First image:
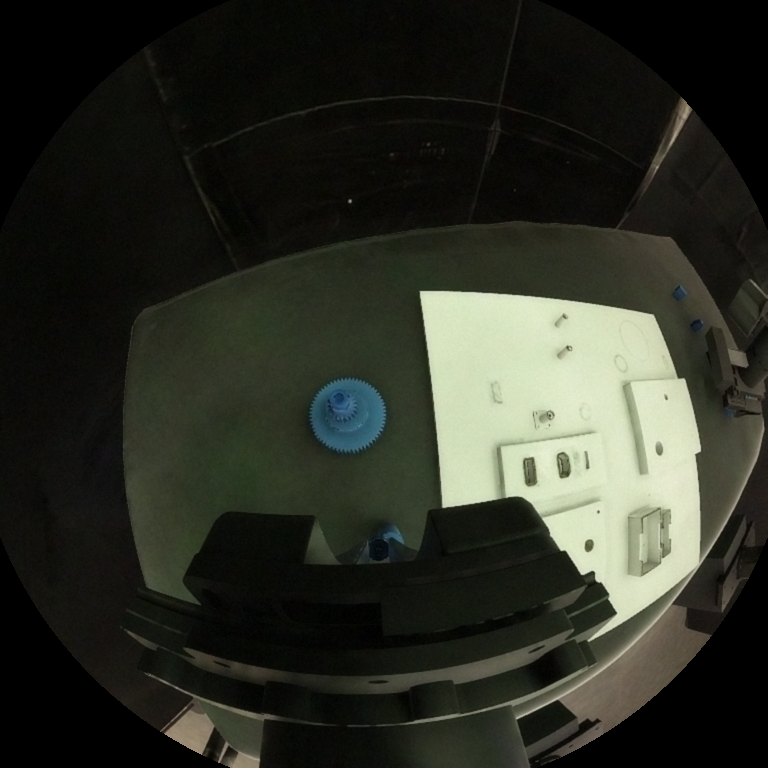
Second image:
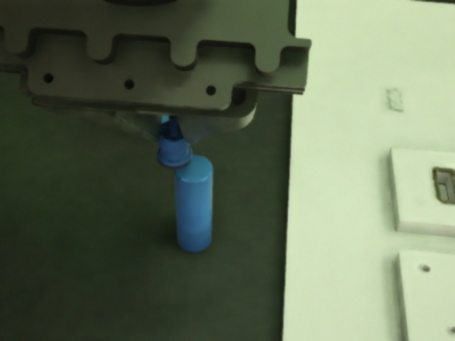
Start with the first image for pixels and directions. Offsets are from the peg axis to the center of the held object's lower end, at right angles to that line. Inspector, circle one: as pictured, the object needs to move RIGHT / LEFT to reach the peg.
Right
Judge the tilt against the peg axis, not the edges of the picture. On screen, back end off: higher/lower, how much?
Higher, 3°
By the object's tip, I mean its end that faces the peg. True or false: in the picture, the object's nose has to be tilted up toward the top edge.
True
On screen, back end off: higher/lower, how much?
Higher, 3°
